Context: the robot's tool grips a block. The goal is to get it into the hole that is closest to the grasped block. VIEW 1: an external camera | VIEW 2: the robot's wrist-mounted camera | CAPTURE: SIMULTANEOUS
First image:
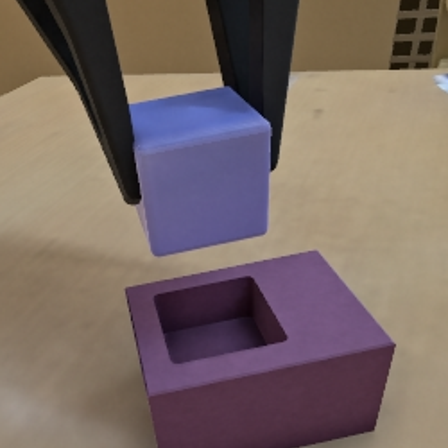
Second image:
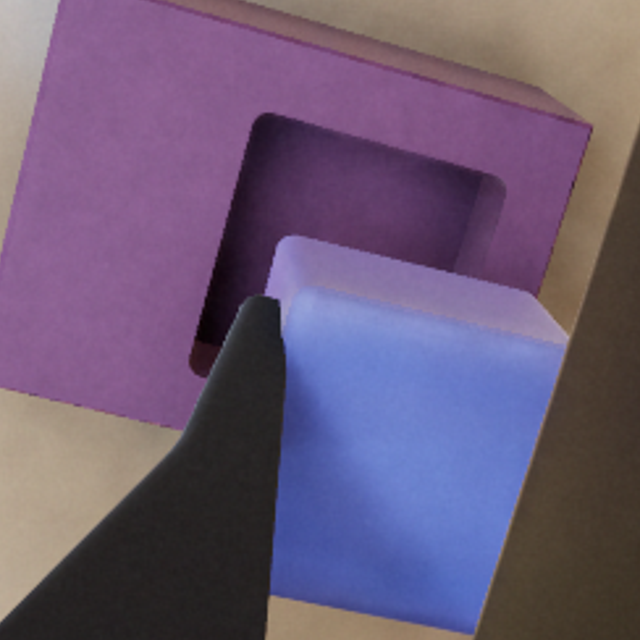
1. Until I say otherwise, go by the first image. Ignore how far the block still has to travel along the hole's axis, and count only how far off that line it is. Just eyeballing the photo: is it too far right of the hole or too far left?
It's too far left.
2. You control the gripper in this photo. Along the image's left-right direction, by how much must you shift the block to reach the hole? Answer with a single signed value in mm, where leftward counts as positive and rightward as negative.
-3.1 mm
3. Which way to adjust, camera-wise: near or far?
Near.
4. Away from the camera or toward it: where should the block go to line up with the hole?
Toward it
